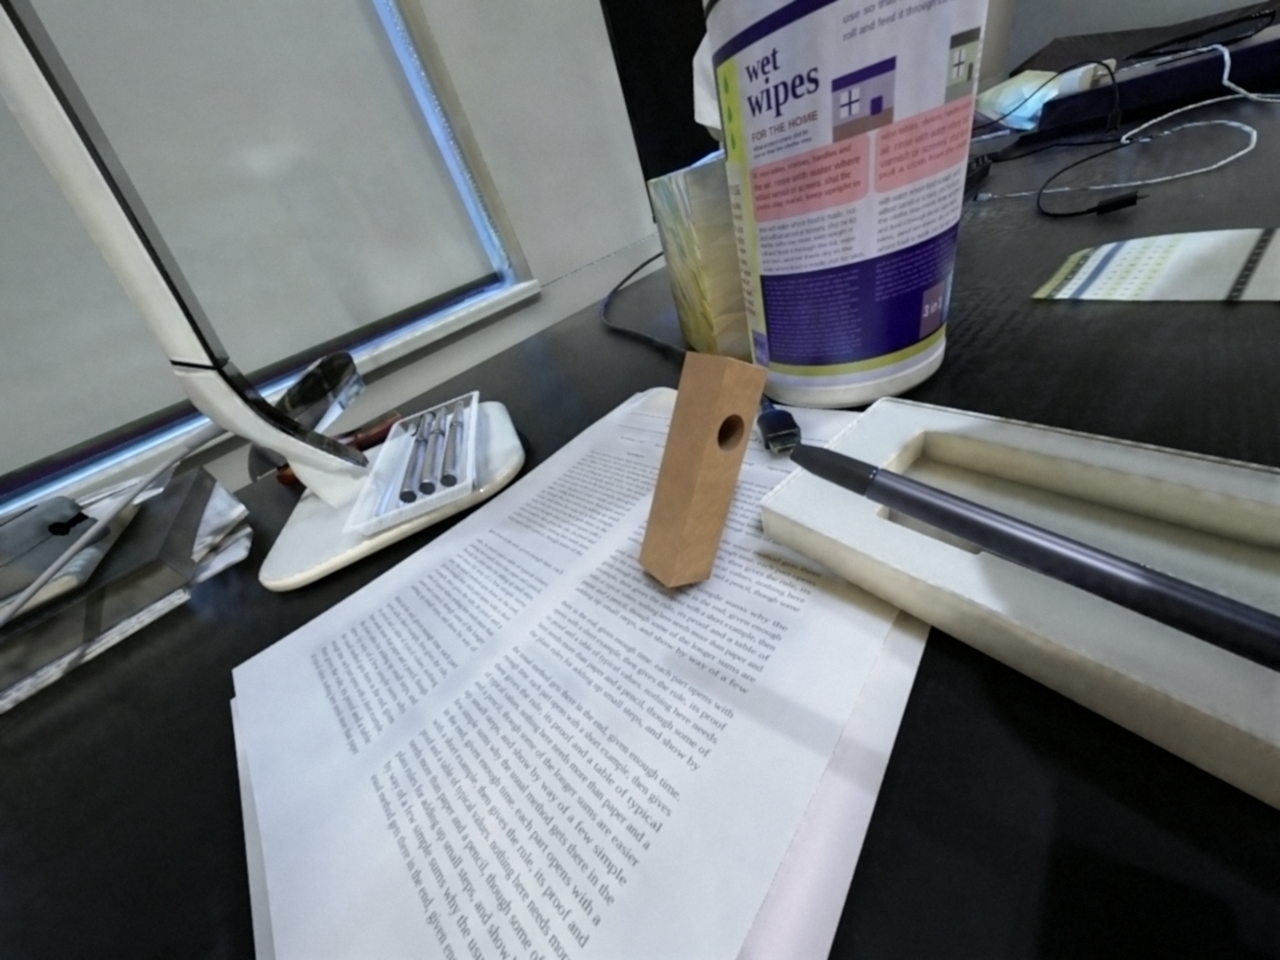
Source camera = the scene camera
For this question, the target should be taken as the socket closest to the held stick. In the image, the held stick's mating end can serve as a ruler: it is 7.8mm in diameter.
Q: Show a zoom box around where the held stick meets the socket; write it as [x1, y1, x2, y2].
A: [590, 250, 860, 520]
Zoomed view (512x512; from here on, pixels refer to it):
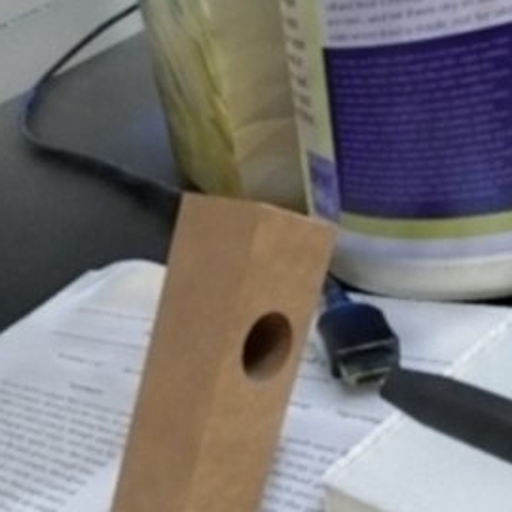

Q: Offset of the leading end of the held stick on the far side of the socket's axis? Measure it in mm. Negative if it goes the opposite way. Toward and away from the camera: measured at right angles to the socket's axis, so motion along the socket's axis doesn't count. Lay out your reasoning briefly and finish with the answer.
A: Leading end at [381, 379], socket at [267, 347]
Gap along the axis ≈ 29.8 mm
Pushed straight in, it lands at [233, 333]
Its miss has a component of 37.1 px toward the camera
Scale that way ≈ 3.72 px/mm
Offset = 37.1 / 3.72 = 10.0 mm
Final answer: -10.0

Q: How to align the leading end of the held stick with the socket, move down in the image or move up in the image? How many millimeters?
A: down, 0.6 mm

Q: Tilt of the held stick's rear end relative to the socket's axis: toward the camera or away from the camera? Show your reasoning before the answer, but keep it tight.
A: If it were straight, the held stick would be seen about 59° from end-on
It's seen about 72° from end-on
Its rear end leans 72 - 59 = 13° away from the camera, so its leading end points toward the camera
Final answer: away

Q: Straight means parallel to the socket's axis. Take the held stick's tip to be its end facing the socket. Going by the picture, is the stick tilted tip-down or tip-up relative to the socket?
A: tip-up

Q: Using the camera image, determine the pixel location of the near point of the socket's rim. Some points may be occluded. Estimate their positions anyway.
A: [244, 340]

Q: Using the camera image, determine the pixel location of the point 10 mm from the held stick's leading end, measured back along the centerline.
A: [449, 406]

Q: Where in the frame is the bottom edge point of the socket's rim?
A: [255, 382]

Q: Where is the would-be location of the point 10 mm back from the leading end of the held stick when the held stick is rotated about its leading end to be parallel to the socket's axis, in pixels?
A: [445, 399]

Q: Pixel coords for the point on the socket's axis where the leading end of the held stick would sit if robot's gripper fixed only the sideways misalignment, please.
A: [414, 394]

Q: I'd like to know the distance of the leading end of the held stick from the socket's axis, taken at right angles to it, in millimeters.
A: 10.0 mm
